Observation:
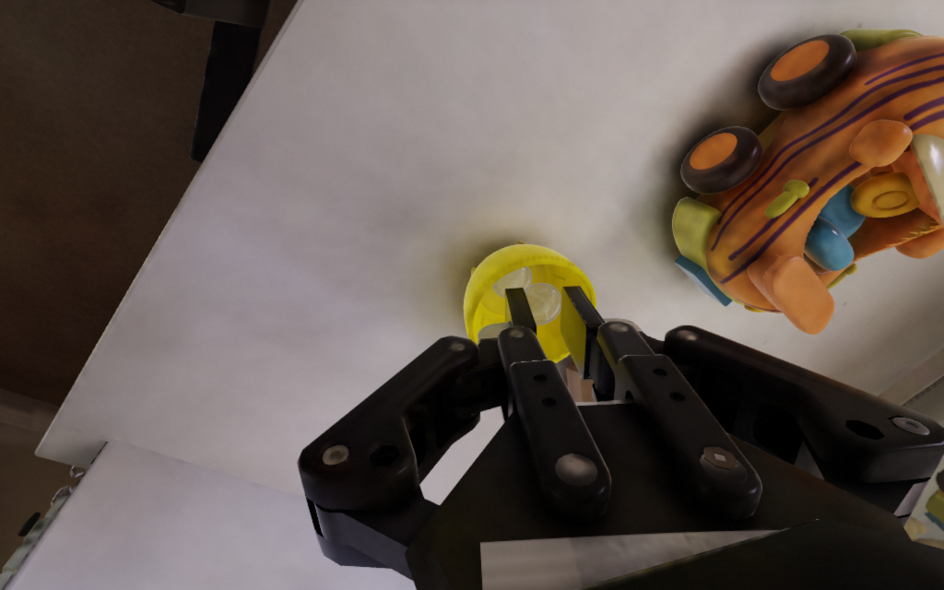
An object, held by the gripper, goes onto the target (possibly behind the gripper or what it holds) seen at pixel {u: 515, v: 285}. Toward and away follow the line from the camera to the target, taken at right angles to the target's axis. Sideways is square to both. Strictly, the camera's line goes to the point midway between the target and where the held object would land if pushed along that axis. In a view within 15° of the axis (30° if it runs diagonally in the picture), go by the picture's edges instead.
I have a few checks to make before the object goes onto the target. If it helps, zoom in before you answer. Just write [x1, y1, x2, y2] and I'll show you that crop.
[480, 210, 610, 340]
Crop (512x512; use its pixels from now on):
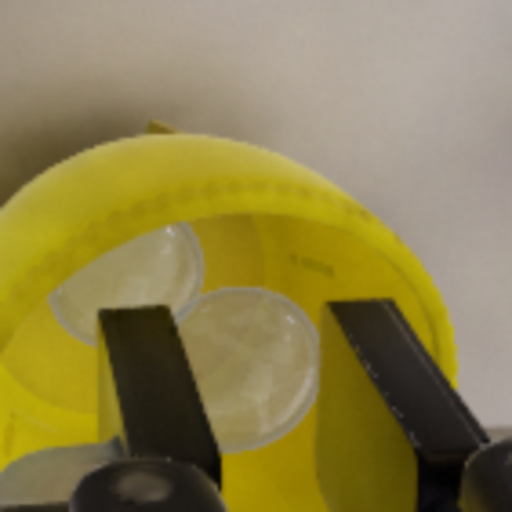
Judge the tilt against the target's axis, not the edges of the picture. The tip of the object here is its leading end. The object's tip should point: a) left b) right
a
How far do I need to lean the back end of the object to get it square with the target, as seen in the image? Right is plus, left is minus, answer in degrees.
10°
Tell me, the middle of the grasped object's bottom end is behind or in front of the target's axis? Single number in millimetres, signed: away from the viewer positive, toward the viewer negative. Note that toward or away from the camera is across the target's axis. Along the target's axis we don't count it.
-2
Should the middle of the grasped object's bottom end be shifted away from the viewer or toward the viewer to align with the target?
away
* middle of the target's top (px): [137, 295]
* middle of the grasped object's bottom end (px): [229, 357]
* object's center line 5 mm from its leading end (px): [238, 384]
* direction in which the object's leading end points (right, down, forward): [-0.04, -0.56, 0.83]
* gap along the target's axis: 24 mm
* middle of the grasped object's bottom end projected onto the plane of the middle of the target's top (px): [164, 258]
